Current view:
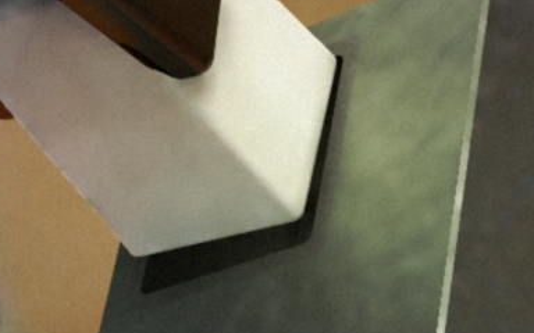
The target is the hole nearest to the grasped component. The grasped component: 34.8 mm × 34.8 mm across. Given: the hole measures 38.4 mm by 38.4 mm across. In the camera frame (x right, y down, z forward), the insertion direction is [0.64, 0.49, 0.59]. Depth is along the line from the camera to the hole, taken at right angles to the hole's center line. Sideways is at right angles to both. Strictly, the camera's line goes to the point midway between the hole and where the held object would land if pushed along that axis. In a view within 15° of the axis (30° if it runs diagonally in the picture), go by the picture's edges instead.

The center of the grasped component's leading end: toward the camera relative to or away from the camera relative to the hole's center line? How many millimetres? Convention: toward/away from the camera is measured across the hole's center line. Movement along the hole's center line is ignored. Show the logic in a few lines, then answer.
Leading end at [236, 159], hole at [241, 175]
Gap along the axis ≈ 3.2 mm
Pushed straight in, it lands at [249, 168]
Its miss has a component of 2.1 px toward the camera
Scale that way ≈ 3.31 px/mm
Offset = 2.1 / 3.31 = 0.6 mm
Answer: toward, 0.6 mm
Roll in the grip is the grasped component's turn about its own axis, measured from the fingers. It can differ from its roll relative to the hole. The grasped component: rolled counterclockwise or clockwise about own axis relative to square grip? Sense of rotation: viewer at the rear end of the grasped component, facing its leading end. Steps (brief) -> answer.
Across its leading end, its midline runs from [154, 179] to [323, 137]
Square in the fingers, that would run from [155, 175] to [322, 141]
So it's rolled about 3° counterclockwise
Answer: counterclockwise
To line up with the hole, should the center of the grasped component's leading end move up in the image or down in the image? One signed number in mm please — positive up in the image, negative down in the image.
-1.7
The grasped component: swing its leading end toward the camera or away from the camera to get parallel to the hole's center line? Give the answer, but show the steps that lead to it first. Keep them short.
If it were straight, the grasped component would be seen about 56° from end-on
It's seen about 53° from end-on
Its rear end leans 56 - 53 = 3° toward the camera, so its leading end points away from the camera
Answer: toward
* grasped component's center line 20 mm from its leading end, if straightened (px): [156, 95]
